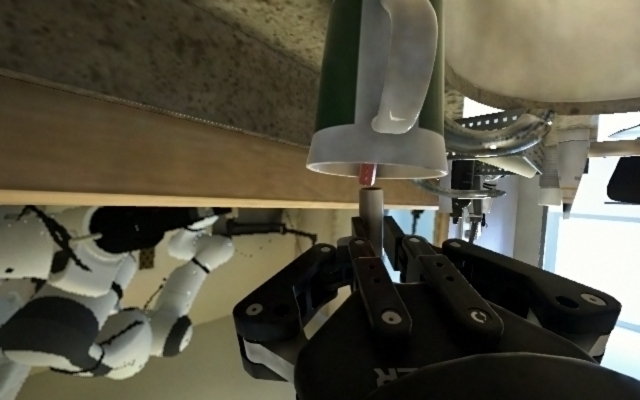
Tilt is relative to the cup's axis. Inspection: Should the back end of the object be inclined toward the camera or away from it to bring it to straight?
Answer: The back end should be inclined 10° toward the camera.
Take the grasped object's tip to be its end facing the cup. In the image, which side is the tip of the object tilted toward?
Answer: Left
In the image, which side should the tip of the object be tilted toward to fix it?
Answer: Right
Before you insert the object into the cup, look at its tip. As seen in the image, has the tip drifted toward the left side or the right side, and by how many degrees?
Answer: The left side, 4 degrees
